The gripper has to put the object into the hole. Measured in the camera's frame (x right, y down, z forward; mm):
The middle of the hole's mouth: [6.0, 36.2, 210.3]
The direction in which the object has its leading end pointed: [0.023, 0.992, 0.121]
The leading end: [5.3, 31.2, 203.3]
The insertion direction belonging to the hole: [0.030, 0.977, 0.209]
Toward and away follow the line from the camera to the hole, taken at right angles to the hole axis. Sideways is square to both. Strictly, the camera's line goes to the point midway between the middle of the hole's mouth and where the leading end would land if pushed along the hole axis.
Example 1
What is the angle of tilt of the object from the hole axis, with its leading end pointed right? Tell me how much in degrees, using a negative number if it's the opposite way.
0
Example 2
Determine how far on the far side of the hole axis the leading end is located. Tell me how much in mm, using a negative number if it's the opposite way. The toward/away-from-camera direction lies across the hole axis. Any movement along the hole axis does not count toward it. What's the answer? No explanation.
-6
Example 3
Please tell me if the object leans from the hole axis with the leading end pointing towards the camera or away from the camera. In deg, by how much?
Towards, 5 degrees
